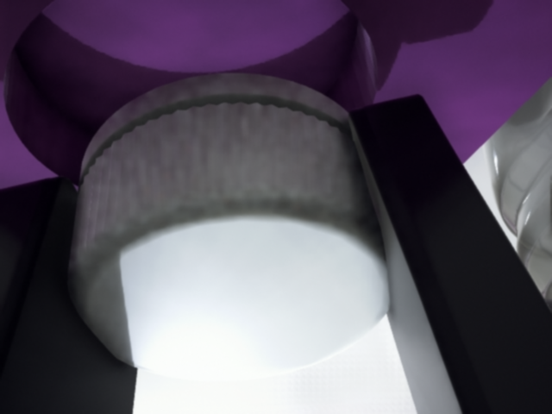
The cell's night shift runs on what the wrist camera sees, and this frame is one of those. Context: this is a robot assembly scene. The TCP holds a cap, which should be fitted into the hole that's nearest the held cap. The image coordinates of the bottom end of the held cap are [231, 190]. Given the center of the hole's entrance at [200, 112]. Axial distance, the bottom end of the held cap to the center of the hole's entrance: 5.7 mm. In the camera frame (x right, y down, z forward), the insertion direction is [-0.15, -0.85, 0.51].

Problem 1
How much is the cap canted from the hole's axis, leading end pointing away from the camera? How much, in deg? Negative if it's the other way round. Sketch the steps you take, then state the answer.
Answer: Leading end at [231, 190]
10 mm back along its center line: [236, 268]
If it were straight, that would be at [242, 277]
The difference has a component of 7.8 px toward the camera
At about 4.43 px/mm, that's 7.8 / 4.43 = 1.8 mm
Its rear end leans asin(1.8 / 10) = 10° that way, so its leading end points away from the camera
Final answer: 10
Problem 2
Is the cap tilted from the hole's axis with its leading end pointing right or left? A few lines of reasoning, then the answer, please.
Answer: Leading end at [231, 190]
10 mm back along its center line: [236, 268]
If it were straight, that would be at [242, 277]
The difference has a component of 5.3 px left
At about 10.47 px/mm, that's 5.3 / 10.47 = 0.5 mm
Its rear end leans asin(0.5 / 10) = 3° that way, so its leading end points right
Final answer: Right
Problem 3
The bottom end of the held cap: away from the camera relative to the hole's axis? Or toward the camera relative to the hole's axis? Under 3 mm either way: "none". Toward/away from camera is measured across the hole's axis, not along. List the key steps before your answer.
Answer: Leading end at [231, 190], hole at [200, 112]
Gap along the axis ≈ 5.7 mm
Pushed straight in, it lands at [225, 147]
Its miss has a component of 37.7 px away from the camera
Scale that way ≈ 5.94 px/mm
Offset = 37.7 / 5.94 = 6.3 mm
Final answer: Away
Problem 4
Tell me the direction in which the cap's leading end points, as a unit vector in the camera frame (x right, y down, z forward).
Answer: [-0.10, -0.75, 0.65]
